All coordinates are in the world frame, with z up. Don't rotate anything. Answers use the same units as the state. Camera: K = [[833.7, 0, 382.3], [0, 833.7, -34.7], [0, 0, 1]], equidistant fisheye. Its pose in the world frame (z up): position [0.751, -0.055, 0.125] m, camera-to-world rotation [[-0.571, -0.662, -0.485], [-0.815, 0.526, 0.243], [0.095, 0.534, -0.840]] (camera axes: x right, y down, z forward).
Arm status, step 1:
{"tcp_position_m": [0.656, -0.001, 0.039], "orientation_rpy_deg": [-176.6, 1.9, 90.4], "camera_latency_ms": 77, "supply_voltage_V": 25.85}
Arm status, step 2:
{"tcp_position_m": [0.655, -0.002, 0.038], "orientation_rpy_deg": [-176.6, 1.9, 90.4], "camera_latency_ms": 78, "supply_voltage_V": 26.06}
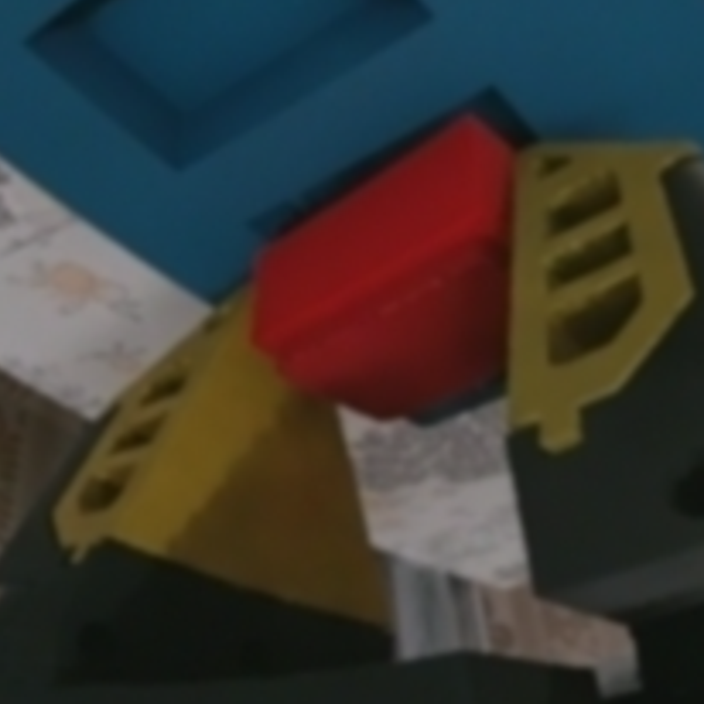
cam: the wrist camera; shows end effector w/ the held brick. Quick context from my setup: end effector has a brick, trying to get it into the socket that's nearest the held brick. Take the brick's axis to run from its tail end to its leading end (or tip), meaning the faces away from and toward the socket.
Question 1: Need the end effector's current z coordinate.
0.038 m
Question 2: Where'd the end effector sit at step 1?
[0.656, -0.001, 0.039]
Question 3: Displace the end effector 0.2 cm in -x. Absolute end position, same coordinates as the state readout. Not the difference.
[0.653, -0.002, 0.038]
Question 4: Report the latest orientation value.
[-176.6, 1.9, 90.4]
